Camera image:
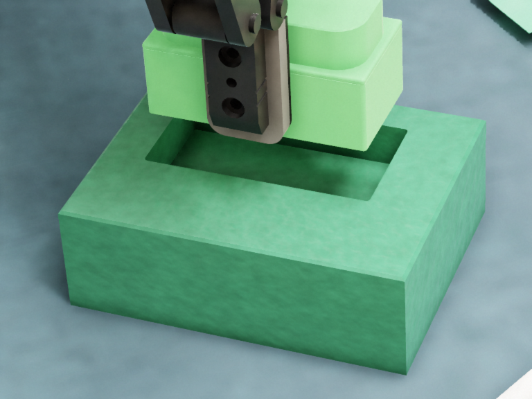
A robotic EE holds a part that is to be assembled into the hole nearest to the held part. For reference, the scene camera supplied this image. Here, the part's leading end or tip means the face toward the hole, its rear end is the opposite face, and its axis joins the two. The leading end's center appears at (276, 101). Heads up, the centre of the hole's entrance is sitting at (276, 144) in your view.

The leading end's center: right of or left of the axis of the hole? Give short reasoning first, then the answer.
Leading end at (276, 101), hole at (276, 144)
Gap along the axis ≈ 16.9 mm
Pushed straight in, it lands at (279, 150)
Its miss has a component of 2.4 px right
Scale that way ≈ 3.54 px/mm
Offset = 2.4 / 3.54 = 0.7 mm
=> Right

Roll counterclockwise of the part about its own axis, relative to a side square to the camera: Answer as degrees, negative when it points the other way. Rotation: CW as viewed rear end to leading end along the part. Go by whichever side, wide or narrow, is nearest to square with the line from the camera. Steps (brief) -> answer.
Across its leading end, its midline runs from (171, 82) to (385, 119)
Square to the camera, that would run from (161, 107) to (391, 94)
So it's rolled about 23° clockwise
=> -23

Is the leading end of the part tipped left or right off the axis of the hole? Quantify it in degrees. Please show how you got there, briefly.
Leading end at (276, 101)
10 mm back along its center line: (274, 70)
If it were straight, that would be at (274, 71)
The difference has a component of 0.0 px right
At about 3.64 px/mm, that's 0.0 / 3.64 = 0.0 mm
Its rear end leans asin(0.0 / 10) = 0° that way
=> 0 degrees

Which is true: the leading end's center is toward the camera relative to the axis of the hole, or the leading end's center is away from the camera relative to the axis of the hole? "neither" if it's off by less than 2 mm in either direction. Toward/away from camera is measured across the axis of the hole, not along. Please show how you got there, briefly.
Leading end at (276, 101), hole at (276, 144)
Gap along the axis ≈ 16.9 mm
Pushed straight in, it lands at (279, 150)
Its miss has a component of 5.7 px toward the camera
Scale that way ≈ 2.06 px/mm
Offset = 5.7 / 2.06 = 2.8 mm
=> Toward

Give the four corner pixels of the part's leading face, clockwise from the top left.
(193, 53), (404, 88), (366, 152), (148, 113)

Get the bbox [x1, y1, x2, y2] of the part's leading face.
[148, 53, 404, 152]

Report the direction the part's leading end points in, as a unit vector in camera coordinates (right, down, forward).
[0.05, 0.81, 0.59]
